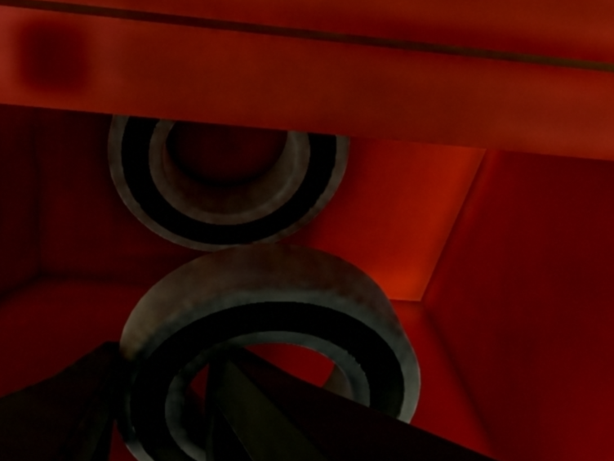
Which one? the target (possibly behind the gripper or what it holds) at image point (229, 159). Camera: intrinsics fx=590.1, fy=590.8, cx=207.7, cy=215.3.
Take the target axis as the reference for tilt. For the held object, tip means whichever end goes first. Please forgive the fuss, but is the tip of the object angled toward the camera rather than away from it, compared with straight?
No
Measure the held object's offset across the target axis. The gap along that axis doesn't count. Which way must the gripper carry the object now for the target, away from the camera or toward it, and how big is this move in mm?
Toward the camera, 23.9 mm.
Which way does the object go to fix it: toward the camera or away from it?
Toward the camera, 23.9 mm.
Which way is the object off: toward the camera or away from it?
Away from the camera, 23.9 mm.
